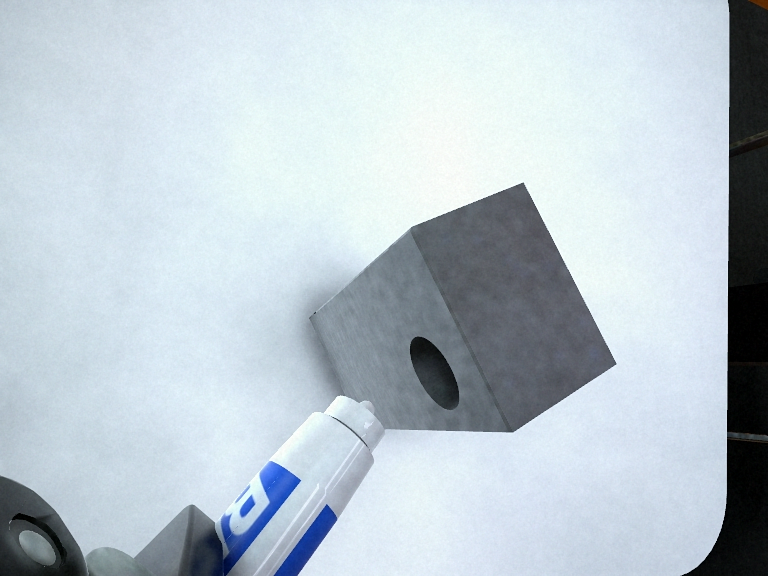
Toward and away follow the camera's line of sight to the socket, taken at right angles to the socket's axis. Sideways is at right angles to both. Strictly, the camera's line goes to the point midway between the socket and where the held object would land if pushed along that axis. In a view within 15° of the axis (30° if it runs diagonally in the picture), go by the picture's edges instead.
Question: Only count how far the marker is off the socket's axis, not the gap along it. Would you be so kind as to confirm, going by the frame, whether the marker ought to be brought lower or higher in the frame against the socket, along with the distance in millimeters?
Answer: Lower, 0.8 mm
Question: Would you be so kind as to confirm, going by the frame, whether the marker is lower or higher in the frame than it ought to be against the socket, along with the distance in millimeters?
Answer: Higher, 0.8 mm
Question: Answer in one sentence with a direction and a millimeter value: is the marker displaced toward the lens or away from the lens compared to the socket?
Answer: It is displaced 4.1 mm toward the lens.
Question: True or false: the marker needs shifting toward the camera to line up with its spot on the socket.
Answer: False
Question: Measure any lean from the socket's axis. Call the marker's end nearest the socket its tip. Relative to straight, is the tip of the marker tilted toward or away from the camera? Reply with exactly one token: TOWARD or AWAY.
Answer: AWAY
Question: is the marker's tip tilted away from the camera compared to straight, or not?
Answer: yes
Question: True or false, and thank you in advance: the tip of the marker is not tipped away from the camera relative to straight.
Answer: False
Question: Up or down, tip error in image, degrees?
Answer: Up 22.0°
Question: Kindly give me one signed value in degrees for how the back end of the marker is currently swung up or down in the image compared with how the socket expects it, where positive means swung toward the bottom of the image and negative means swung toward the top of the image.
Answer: +22.0°
